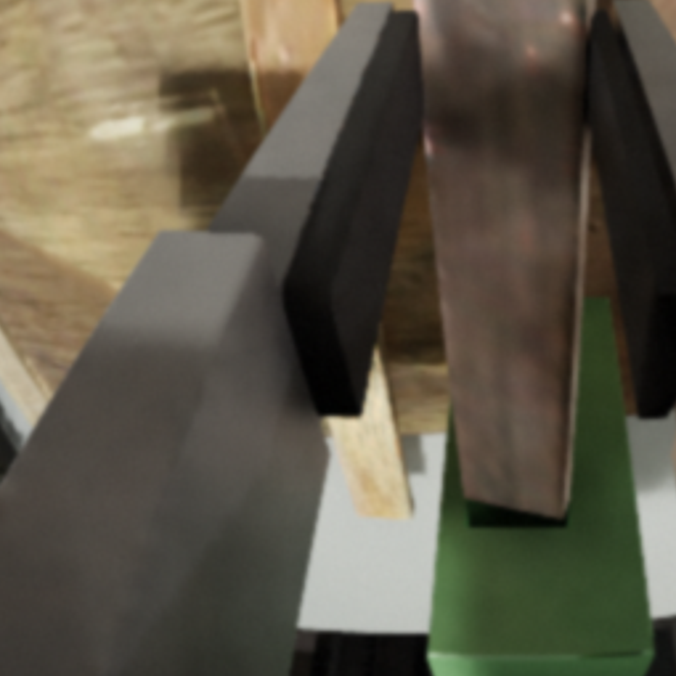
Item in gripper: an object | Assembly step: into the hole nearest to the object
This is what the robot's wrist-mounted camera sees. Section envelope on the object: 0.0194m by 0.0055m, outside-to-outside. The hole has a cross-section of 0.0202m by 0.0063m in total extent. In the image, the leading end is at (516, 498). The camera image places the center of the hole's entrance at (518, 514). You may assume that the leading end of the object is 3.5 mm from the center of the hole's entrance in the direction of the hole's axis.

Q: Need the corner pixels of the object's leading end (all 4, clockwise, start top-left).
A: (472, 476), (569, 496), (563, 520), (463, 498)
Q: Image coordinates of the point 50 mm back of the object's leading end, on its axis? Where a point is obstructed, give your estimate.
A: (511, 318)
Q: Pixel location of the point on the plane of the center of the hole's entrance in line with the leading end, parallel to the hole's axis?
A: (516, 507)
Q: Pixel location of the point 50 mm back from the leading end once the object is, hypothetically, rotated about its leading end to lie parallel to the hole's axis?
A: (515, 316)
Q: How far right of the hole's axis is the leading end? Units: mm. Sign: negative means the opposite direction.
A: 0
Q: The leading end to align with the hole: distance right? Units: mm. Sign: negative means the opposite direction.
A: 0
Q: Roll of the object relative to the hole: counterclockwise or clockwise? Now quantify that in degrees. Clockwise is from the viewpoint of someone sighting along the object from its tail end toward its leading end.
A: Clockwise, 15 deg
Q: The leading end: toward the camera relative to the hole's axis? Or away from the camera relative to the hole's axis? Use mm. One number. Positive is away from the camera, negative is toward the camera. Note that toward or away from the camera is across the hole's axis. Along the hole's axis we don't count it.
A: 2
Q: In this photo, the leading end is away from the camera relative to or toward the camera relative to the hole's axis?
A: Away
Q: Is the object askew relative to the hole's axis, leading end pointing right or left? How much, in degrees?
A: Right, 1 deg
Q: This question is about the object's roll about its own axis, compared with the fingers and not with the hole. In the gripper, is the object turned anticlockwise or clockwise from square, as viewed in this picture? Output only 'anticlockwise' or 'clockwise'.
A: clockwise
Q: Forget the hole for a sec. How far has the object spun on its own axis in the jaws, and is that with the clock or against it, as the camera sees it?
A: 16 degrees with the clock
